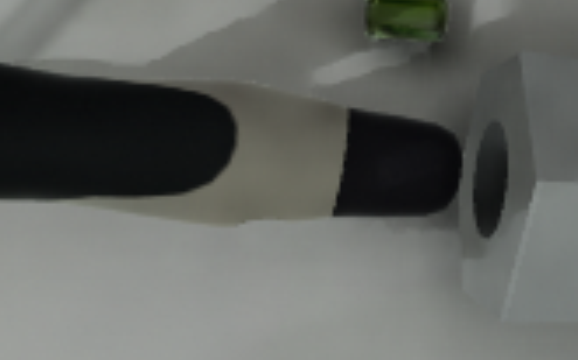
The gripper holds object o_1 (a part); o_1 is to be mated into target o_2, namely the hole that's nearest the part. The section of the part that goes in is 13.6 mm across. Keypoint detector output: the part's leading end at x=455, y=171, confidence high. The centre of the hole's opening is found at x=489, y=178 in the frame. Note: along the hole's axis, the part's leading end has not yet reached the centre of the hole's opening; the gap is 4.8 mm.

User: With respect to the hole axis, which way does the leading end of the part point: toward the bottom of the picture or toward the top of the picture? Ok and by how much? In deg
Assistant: down, 1 degree

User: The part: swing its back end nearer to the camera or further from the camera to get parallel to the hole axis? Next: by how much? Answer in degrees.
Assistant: further, 3 degrees

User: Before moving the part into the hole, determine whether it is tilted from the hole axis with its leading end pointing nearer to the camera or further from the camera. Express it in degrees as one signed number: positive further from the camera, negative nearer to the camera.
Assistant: 3

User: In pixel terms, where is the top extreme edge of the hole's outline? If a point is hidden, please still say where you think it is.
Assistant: x=494, y=118

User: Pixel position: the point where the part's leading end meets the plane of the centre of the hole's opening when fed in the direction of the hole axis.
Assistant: x=490, y=173

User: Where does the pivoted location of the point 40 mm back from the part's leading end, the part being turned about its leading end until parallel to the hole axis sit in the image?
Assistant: x=100, y=145
